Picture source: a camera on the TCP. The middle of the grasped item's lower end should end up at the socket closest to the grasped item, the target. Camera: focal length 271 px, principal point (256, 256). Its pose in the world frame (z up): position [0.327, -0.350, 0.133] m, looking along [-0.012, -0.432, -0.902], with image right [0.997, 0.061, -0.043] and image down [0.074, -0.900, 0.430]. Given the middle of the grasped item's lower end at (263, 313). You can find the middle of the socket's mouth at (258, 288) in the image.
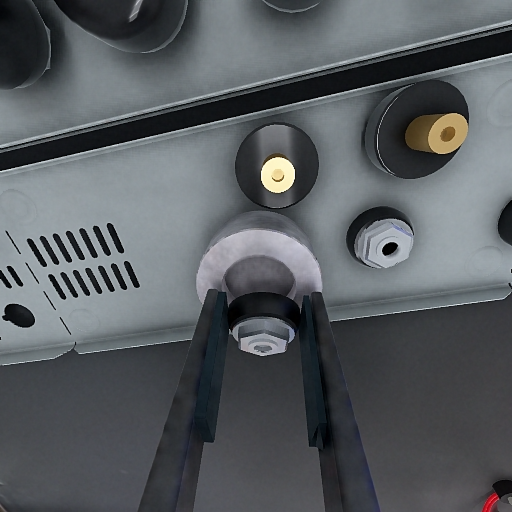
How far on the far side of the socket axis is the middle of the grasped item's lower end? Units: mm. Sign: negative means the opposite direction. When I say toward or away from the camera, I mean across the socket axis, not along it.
6.1

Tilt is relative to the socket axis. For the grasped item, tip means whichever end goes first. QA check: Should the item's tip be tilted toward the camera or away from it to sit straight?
The tip should be tilted 21° away from the camera.

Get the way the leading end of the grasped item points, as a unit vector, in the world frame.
[-0.02, 0.36, -0.93]

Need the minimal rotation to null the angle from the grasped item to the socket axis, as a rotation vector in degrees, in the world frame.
[-21, -1, 0]

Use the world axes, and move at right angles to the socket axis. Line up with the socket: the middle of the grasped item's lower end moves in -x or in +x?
-x

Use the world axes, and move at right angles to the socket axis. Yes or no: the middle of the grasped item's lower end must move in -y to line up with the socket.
No

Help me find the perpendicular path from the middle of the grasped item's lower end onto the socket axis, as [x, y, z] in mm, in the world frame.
[-2.8, 6.0, 0.0]
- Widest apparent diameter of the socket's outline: 74 px
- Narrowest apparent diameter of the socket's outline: 63 px
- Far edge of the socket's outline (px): (257, 318)
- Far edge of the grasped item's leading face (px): (262, 330)
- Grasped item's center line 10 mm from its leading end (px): (263, 336)
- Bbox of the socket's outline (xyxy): [221, 255, 295, 318]
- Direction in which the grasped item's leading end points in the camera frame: [0.04, -0.73, 0.68]
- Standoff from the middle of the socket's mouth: 8.7 mm
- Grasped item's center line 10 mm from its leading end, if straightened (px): (263, 329)
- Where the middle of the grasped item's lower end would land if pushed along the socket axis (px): (264, 300)
